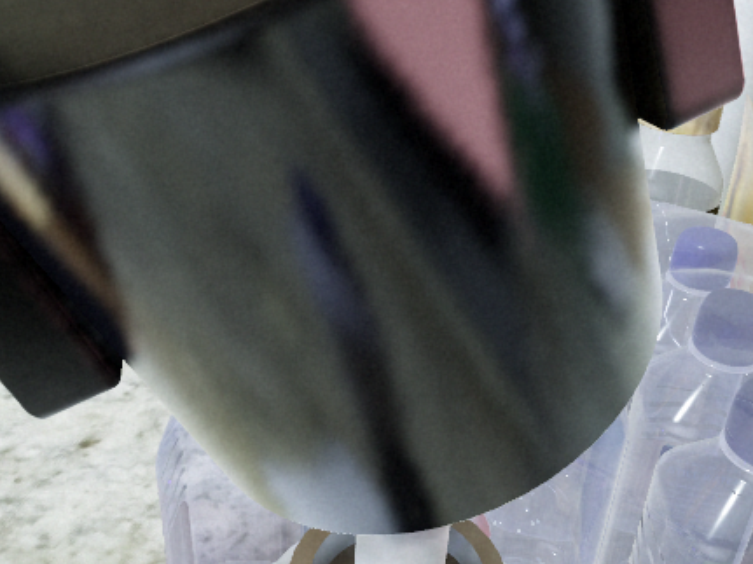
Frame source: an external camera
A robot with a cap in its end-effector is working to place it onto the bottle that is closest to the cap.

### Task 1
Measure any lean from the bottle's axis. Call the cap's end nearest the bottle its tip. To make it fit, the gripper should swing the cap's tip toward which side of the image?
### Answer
Left
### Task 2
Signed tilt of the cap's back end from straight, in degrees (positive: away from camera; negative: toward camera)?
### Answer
-16.4°
